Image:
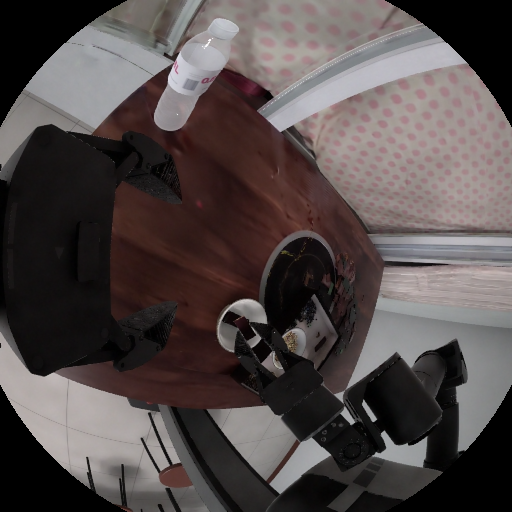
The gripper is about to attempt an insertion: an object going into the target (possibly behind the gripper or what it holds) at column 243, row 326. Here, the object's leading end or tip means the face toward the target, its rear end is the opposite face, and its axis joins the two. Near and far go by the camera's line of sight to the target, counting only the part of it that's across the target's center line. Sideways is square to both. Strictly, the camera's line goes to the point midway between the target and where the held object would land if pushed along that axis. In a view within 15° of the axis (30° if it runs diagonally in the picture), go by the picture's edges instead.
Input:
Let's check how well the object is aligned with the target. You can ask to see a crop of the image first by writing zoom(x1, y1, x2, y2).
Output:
zoom(190, 280, 290, 380)
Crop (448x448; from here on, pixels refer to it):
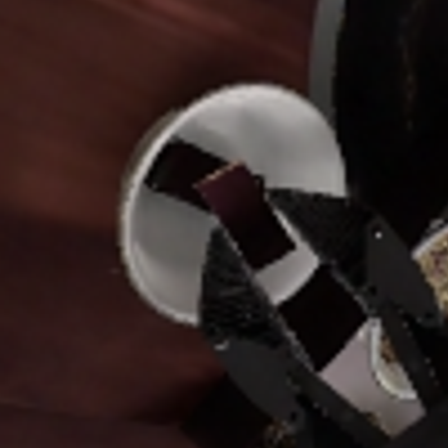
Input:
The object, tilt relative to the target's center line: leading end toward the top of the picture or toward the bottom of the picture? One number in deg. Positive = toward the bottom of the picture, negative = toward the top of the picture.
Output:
-12
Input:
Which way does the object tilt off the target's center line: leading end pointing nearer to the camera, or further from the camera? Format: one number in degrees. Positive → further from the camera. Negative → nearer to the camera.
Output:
9
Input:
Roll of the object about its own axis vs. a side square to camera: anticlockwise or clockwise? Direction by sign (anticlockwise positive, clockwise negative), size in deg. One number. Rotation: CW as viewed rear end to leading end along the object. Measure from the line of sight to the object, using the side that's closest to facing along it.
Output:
-3
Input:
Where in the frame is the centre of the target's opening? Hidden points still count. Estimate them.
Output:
(240, 210)
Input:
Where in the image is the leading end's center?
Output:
(247, 216)
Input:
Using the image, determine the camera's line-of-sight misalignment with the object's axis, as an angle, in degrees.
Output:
32 degrees
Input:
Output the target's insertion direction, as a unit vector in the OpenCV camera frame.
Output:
[-0.57, -0.03, 0.82]
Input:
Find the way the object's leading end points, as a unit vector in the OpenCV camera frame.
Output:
[-0.36, -0.11, 0.93]
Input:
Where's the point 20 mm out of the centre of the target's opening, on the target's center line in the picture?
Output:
(266, 226)
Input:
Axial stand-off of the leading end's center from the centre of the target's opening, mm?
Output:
Can't tell exactly at this size: roughly 3 to 42 mm. A closer look would settle it.
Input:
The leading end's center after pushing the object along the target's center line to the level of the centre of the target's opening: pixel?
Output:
(237, 210)
